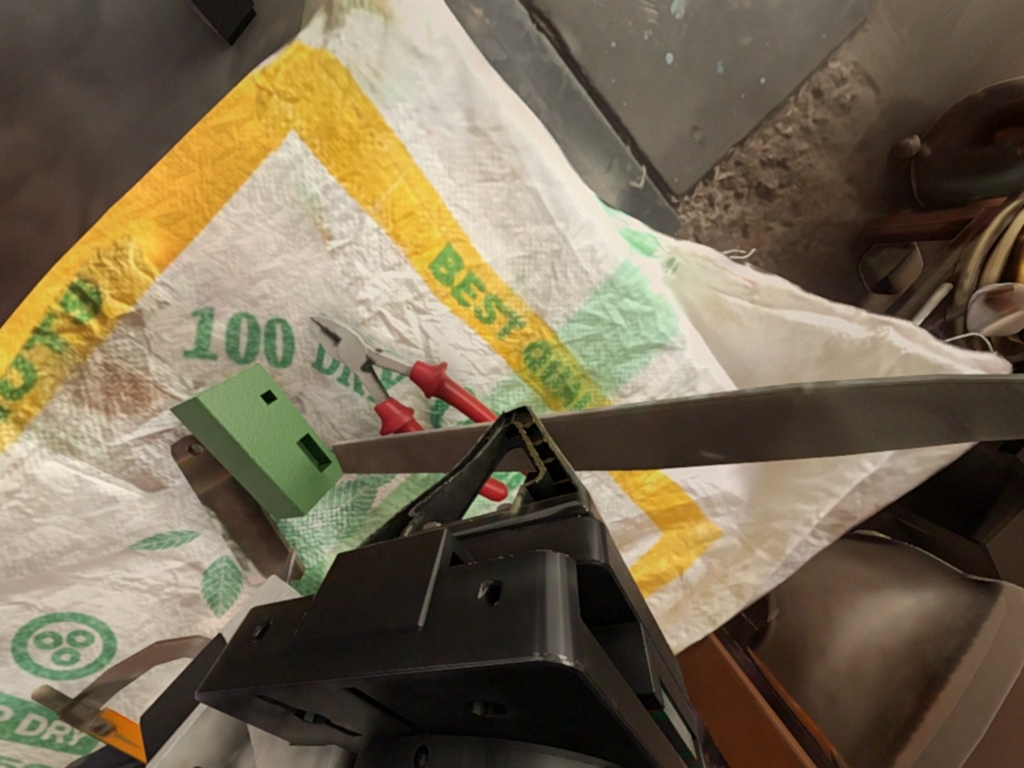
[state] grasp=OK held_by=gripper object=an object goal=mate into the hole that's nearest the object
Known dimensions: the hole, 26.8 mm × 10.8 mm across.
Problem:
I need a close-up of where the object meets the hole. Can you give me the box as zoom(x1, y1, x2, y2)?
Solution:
zoom(260, 380, 460, 580)
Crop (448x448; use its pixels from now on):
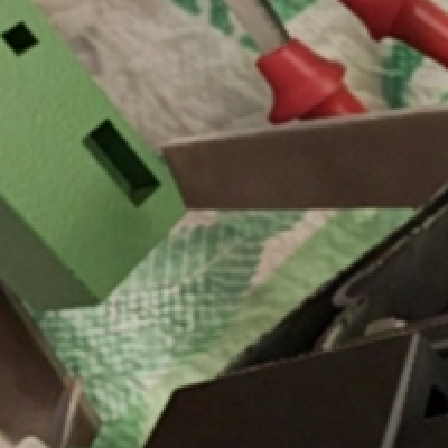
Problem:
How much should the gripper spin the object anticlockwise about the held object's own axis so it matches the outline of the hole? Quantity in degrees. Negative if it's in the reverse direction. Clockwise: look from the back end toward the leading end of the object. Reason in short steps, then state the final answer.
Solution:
Across its leading end, its midline runs from (165, 142) to (192, 208)
Matched to the hole, that would run from (157, 147) to (200, 202)
So it's rolled about 15° clockwise
=> 15
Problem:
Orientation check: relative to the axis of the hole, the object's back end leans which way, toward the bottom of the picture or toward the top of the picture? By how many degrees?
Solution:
down, 4°
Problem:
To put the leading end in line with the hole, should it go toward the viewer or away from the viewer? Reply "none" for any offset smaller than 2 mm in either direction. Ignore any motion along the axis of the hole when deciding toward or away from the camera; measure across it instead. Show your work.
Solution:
Leading end at (179, 175), hole at (122, 163)
Gap along the axis ≈ 24.6 mm
Pushed straight in, it lands at (125, 187)
Its miss has a component of 1.2 px toward the viewer
Scale that way ≈ 3.25 px/mm
Offset = 1.2 / 3.25 = 0.4 mm
=> none
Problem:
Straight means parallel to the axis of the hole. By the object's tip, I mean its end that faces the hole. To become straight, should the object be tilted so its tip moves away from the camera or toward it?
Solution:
It should be tilted so its tip moves toward the camera.
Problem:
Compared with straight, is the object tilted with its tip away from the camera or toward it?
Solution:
It's tilted with its tip away from the camera.
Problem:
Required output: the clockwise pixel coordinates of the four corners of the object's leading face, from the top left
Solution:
(157, 146), (172, 138), (199, 204), (185, 212)
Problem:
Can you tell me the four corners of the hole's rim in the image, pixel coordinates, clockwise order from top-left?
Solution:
(79, 140), (107, 117), (162, 184), (137, 209)
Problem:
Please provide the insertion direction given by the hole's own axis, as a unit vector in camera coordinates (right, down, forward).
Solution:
[-0.86, 0.23, 0.44]
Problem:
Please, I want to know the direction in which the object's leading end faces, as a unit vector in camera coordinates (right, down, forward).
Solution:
[-0.83, 0.16, 0.54]
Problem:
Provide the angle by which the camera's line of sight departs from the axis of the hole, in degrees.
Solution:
33°
